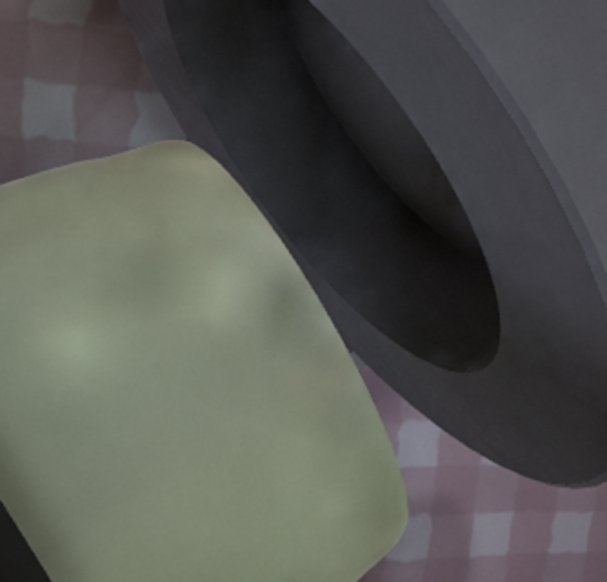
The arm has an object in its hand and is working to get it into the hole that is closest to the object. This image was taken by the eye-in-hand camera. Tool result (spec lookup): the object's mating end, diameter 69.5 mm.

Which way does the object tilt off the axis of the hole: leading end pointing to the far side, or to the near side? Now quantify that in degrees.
near side, 1 degree
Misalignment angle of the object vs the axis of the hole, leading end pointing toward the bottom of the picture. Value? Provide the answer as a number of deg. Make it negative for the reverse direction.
7
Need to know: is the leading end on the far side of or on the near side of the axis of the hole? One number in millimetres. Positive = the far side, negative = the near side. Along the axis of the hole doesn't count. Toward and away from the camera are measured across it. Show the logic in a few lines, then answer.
Leading end at [286, 333], hole at [315, 166]
Gap along the axis ≈ 18.3 mm
Pushed straight in, it lands at [391, 255]
Its miss has a component of 6.9 px to the near side
Scale that way ≈ 2.29 px/mm
Offset = 6.9 / 2.29 = 3.0 mm
=> -3.0
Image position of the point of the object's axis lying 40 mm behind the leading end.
[25, 480]
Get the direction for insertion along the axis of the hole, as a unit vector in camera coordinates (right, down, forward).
[0.80, -0.58, 0.12]
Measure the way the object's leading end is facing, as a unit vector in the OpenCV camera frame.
[0.87, -0.48, 0.09]
